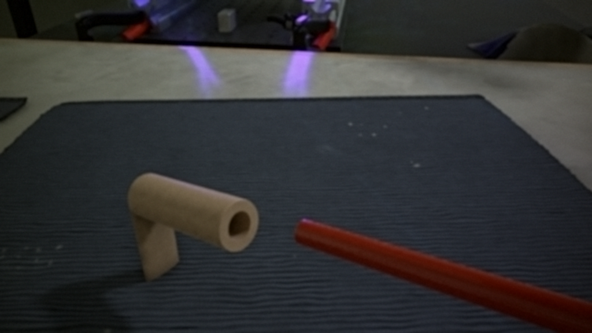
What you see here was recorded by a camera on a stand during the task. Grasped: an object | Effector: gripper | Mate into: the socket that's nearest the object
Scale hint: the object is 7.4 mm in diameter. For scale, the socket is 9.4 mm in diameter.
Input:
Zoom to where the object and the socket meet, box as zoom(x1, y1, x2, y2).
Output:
zoom(190, 103, 420, 333)
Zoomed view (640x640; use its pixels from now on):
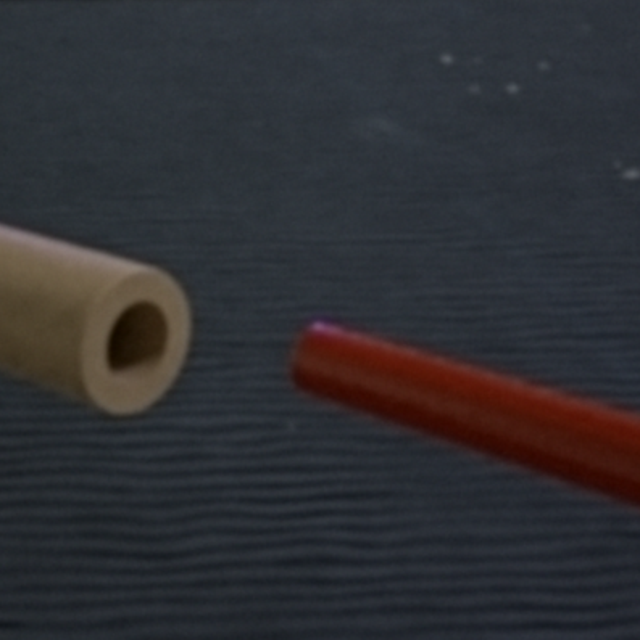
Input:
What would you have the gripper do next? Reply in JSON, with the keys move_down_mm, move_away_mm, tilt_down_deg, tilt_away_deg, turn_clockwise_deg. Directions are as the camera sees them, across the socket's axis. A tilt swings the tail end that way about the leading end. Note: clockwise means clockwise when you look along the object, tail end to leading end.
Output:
{"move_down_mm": 3.9, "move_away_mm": -3.5, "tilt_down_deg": 0, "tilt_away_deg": 0, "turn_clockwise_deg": 0}
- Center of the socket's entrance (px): (137, 342)
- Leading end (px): (313, 359)
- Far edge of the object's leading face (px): (333, 365)
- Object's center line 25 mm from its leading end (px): (529, 427)
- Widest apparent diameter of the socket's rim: 86 px
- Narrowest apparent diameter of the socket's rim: 59 px
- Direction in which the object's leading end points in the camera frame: [-0.77, -0.16, 0.62]
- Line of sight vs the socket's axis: 46°
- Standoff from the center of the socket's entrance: 20.9 mm
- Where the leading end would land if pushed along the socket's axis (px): (169, 314)
